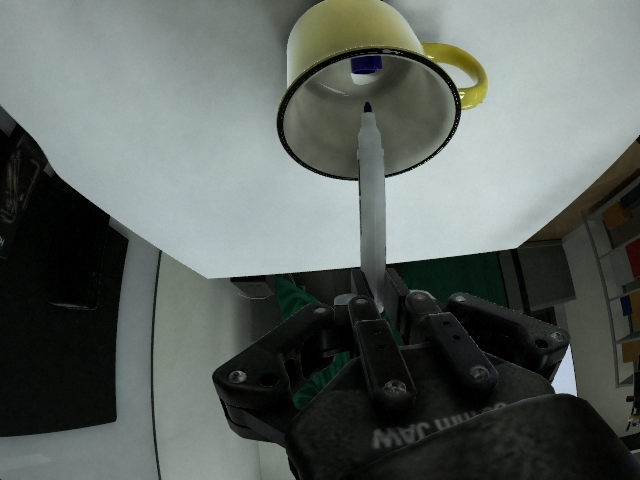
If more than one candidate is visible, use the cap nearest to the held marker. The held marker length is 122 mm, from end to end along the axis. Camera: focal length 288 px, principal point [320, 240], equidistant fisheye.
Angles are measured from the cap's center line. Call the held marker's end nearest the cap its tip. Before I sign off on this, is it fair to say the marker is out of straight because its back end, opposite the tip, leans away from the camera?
No
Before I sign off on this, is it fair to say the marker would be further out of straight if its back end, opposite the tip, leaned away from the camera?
No
